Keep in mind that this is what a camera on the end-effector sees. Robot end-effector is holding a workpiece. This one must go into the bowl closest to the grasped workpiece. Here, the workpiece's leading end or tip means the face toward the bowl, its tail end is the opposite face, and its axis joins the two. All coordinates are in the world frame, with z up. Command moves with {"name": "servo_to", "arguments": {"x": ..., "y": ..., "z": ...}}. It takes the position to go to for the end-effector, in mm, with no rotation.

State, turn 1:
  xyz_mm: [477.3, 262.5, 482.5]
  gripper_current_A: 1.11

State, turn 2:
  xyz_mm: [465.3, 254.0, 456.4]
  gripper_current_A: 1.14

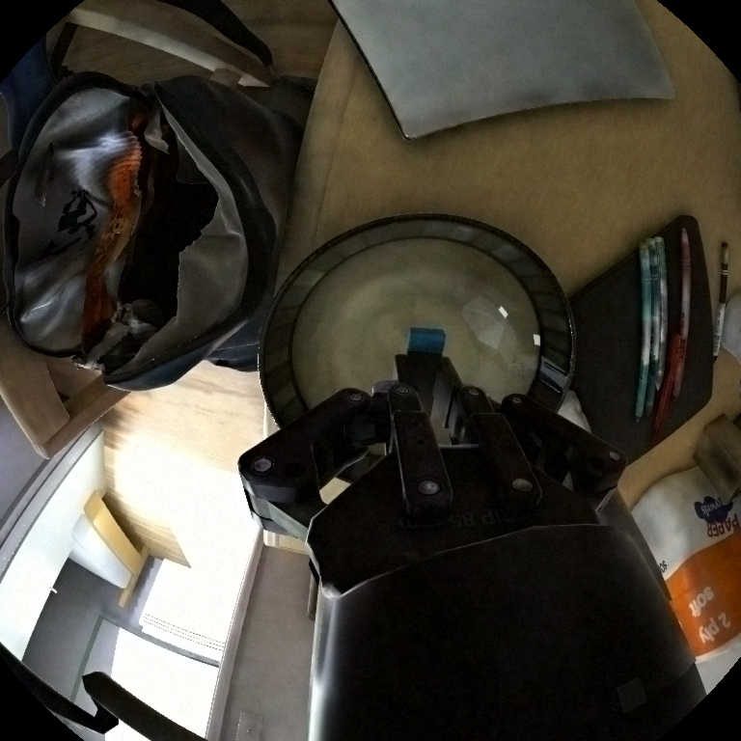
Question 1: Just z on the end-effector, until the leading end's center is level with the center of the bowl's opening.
{"name": "servo_to", "arguments": {"x": 465.3, "y": 254.0, "z": 449.6}}

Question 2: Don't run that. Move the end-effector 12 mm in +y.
{"name": "servo_to", "arguments": {"x": 465.3, "y": 266.0, "z": 456.4}}

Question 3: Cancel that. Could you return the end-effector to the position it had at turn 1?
{"name": "servo_to", "arguments": {"x": 477.3, "y": 262.5, "z": 482.5}}
